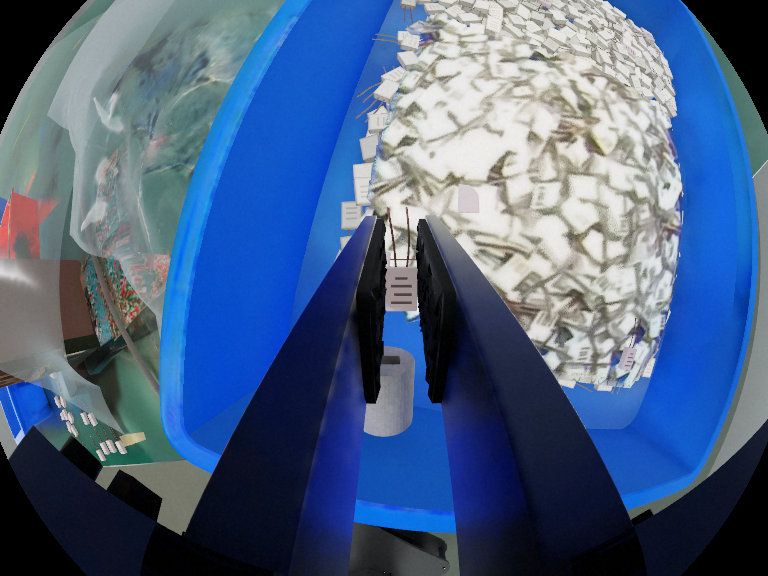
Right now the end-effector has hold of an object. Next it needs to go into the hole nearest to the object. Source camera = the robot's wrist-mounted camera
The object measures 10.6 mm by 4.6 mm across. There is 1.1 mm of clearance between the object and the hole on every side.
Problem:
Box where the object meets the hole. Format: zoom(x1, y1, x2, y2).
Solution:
zoom(320, 150, 550, 380)
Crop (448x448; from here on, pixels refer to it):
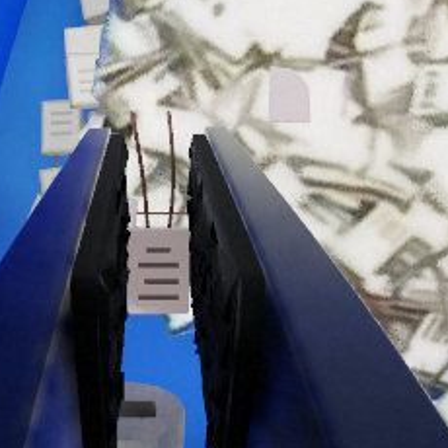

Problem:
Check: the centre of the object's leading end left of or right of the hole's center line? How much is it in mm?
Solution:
6.6 mm right

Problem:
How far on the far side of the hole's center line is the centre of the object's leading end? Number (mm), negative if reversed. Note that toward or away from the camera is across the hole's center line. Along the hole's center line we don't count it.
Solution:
-2.8

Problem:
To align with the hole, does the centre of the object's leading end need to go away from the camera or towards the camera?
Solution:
Away

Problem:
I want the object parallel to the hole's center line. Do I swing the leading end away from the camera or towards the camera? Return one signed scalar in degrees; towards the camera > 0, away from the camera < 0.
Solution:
-1

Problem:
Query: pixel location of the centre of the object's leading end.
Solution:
(158, 311)

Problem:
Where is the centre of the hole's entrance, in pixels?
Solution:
(122, 408)

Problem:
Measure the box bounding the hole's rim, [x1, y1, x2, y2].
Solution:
[88, 400, 156, 417]

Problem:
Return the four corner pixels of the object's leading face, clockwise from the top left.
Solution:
(129, 306), (188, 307), (189, 315), (127, 314)

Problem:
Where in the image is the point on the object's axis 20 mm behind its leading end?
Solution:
(158, 196)

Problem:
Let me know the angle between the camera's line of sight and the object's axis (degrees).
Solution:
72

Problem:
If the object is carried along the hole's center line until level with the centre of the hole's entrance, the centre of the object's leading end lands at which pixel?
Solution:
(157, 415)
